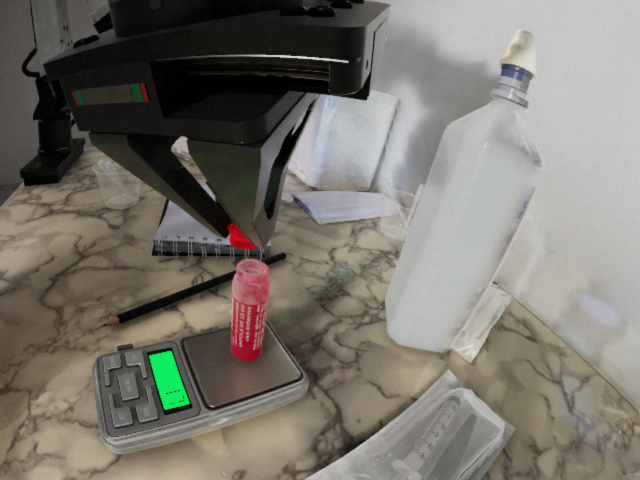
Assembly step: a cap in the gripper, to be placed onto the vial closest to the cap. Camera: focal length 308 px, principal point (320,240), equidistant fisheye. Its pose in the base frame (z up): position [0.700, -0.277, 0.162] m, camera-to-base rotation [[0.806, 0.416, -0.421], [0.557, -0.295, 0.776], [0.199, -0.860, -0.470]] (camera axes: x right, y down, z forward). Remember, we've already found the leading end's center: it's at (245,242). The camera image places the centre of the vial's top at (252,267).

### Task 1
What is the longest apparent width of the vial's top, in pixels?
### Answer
33 px
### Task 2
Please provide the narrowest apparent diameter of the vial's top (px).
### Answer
19 px
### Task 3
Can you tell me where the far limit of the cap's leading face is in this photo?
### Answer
(246,236)
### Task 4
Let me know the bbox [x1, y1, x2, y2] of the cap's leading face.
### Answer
[229, 236, 262, 249]
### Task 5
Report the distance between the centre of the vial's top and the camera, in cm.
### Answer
14.7 cm
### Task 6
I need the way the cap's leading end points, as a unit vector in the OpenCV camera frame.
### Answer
[-0.14, 0.92, 0.37]
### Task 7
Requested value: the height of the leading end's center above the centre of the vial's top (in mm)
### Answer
7.2 mm
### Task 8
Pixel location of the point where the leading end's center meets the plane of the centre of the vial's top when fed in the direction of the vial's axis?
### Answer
(244,254)
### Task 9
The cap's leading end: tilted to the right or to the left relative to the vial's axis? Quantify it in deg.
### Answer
right, 2.5°
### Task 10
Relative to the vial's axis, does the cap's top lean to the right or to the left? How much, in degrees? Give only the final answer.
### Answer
left, 2.5°
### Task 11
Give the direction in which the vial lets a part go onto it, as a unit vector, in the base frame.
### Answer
[0.00, 0.00, -1.00]
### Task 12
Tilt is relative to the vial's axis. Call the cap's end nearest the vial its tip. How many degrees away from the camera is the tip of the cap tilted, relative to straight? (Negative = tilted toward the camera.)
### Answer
-6.8°
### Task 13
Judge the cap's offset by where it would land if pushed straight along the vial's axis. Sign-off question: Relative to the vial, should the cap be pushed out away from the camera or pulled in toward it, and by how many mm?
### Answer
In toward the camera, 10.0 mm
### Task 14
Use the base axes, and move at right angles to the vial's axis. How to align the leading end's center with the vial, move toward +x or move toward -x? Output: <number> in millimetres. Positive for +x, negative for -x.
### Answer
+10.2
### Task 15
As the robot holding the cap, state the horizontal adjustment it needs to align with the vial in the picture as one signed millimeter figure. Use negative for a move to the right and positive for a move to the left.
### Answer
-4.6 mm
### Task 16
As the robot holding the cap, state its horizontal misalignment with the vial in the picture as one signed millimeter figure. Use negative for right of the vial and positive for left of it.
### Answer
+4.6 mm
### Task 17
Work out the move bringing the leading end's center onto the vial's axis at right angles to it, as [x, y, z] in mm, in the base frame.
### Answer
[10.2, -4.2, 0.0]
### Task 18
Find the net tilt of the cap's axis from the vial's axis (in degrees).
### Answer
7.3°
